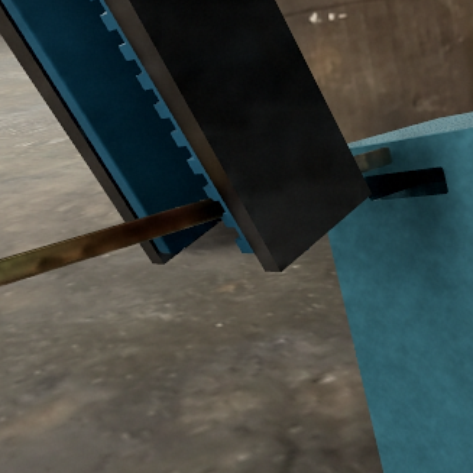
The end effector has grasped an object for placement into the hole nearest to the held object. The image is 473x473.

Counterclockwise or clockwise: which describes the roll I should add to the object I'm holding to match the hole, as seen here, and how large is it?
Clockwise, 6°.
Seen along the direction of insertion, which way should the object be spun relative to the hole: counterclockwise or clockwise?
It should be spun clockwise.
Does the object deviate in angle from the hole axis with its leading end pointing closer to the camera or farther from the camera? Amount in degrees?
Closer, 1°
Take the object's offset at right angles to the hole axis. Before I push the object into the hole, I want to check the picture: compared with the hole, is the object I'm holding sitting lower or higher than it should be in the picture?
higher
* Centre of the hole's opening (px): (404, 184)
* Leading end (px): (384, 156)
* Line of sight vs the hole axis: 51°
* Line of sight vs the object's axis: 52°
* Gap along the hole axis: 2.6 mm
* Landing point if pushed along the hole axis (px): (396, 153)
